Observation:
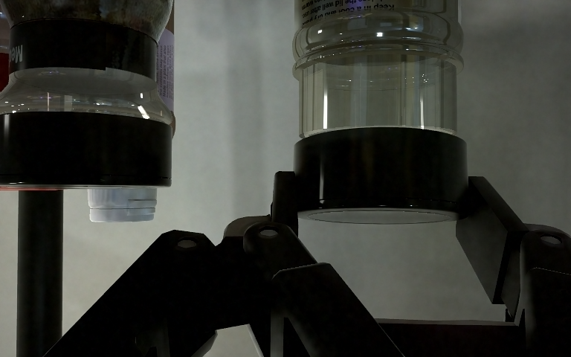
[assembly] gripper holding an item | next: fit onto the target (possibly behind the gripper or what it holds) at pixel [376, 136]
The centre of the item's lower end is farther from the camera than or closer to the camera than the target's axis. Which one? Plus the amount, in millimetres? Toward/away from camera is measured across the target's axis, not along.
Unclear from this view: somewhere between 8.0 mm closer and 5.0 mm farther. A closer look or another angle would help.
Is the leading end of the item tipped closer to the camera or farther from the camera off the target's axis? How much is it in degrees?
farther, 7°
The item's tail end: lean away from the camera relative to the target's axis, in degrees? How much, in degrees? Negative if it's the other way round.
-7
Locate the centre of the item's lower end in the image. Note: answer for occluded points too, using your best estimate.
(377, 148)
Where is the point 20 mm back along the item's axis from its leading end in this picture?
(378, 211)
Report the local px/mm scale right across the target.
3.1
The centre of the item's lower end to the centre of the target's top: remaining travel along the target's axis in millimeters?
4.5 mm
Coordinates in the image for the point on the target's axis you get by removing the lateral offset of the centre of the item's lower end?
(376, 149)
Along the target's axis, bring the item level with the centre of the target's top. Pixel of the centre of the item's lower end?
(377, 134)
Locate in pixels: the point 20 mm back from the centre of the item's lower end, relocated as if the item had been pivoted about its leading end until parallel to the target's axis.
(378, 211)
